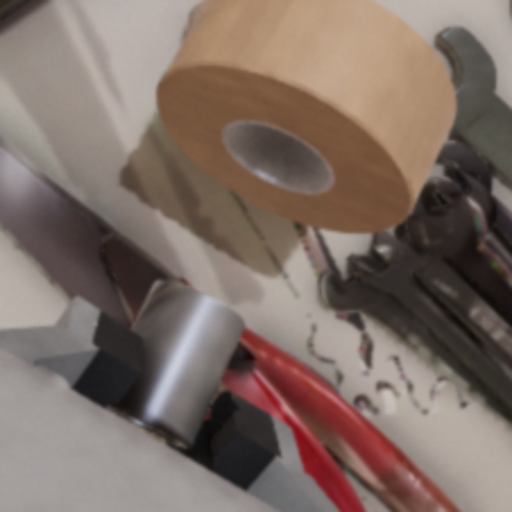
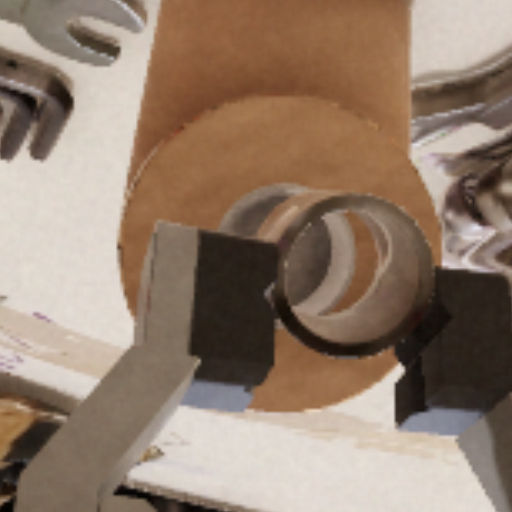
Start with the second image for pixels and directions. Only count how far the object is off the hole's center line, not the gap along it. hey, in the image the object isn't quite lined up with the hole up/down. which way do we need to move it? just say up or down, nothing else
down
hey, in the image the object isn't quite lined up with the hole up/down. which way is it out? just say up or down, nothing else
up
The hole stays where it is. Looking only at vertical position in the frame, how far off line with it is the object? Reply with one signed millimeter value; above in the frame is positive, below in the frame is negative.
+2 mm
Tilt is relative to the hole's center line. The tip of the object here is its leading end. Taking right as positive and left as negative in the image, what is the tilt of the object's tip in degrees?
3°
